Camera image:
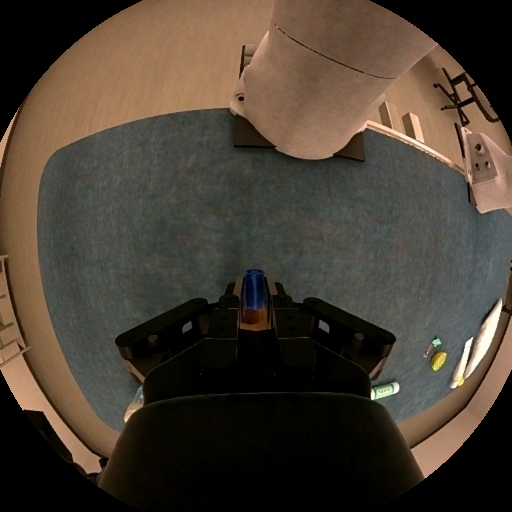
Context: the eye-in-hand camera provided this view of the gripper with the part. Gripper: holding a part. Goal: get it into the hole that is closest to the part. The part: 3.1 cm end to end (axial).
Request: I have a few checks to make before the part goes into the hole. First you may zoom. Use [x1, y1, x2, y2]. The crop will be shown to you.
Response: [190, 240, 300, 350]
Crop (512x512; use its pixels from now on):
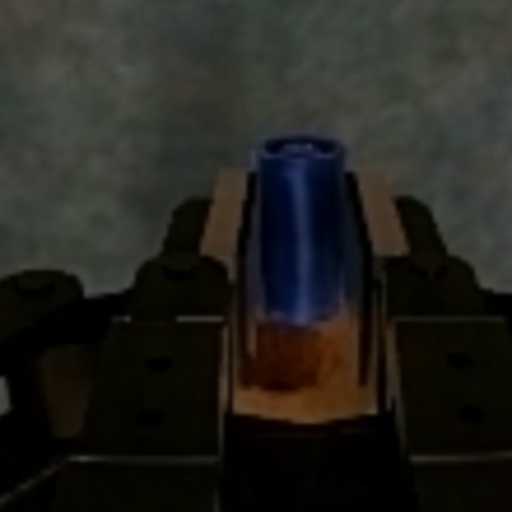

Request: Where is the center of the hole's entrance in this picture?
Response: (280, 355)

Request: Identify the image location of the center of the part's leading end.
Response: (301, 307)

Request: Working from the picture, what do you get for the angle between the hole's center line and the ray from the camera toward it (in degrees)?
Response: 47°

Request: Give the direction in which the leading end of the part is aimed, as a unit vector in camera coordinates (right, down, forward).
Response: [0.00, 0.98, 0.19]

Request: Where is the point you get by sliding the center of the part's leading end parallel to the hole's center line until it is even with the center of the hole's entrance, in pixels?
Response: (296, 365)

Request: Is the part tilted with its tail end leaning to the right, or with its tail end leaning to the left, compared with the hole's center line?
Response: Left

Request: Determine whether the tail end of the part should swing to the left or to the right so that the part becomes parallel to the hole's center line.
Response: Right

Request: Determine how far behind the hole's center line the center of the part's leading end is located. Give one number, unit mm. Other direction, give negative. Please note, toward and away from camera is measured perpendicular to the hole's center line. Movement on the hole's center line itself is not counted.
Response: -2.6

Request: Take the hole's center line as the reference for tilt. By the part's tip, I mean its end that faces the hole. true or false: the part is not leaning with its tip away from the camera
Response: true

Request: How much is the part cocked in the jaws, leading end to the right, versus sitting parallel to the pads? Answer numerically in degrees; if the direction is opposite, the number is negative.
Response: 0
